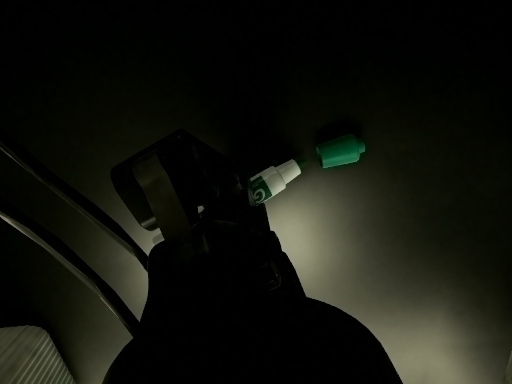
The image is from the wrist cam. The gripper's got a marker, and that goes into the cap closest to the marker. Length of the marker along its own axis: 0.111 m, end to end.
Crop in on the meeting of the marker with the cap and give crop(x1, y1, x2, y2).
crop(250, 110, 350, 210)
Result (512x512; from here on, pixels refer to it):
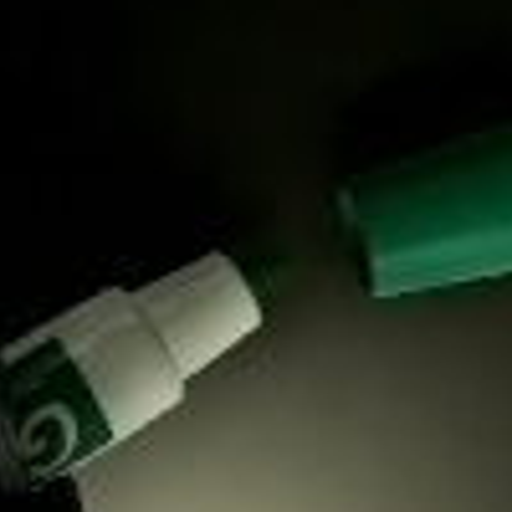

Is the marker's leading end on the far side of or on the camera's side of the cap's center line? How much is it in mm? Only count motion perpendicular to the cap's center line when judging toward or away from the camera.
Unclear from this view: somewhere between 7 mm to the camera's side and 10 mm to the far side. A closer look or another angle would help.

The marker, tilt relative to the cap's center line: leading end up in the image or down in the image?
Up
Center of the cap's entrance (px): (355,240)
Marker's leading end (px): (283,259)
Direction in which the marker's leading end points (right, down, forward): [0.85, -0.52, 0.07]
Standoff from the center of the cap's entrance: 9 mm
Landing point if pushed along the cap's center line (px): (353,241)
